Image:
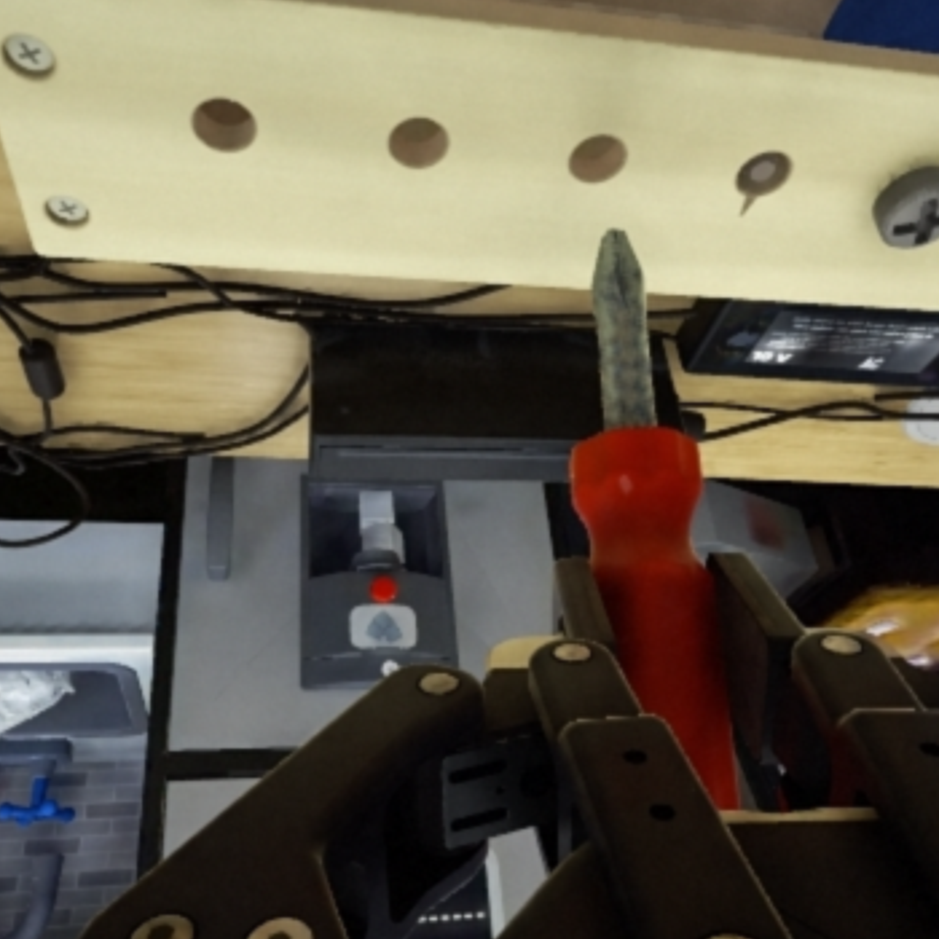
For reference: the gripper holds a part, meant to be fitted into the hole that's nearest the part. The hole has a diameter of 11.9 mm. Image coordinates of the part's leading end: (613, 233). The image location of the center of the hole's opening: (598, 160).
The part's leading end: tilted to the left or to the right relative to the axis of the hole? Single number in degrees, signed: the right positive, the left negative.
7
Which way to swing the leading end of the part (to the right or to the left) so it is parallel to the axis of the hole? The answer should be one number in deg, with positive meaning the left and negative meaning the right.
7
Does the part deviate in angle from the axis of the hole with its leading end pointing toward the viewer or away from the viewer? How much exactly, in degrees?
7° toward
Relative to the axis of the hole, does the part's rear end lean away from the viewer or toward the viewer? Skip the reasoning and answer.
away
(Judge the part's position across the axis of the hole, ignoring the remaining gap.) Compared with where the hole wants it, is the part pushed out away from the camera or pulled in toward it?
Pushed out
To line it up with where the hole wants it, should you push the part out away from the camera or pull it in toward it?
Pull in
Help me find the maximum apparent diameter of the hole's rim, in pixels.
56
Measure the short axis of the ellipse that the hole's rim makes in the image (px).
42
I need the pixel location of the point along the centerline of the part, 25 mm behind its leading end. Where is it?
(622, 333)
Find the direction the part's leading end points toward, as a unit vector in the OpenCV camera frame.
[-0.01, -0.93, 0.37]
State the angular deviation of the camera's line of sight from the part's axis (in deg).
53
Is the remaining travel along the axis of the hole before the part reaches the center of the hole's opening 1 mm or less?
no
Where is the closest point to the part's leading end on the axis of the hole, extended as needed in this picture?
(612, 221)
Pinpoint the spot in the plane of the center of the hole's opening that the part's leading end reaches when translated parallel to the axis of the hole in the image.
(599, 172)
